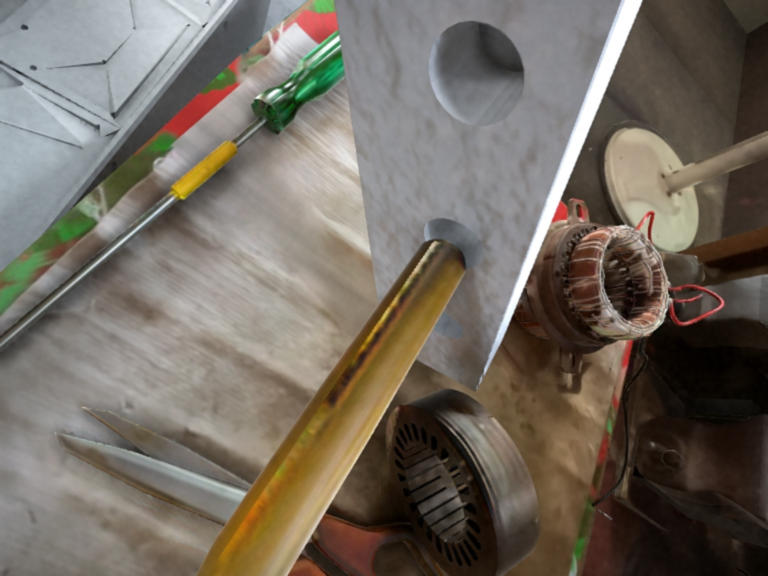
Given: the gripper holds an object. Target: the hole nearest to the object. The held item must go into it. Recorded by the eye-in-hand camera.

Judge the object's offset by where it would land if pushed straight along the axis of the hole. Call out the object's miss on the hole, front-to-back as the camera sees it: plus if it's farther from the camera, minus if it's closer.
+5.2 mm
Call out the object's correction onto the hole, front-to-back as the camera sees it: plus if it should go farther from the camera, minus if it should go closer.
-5.2 mm
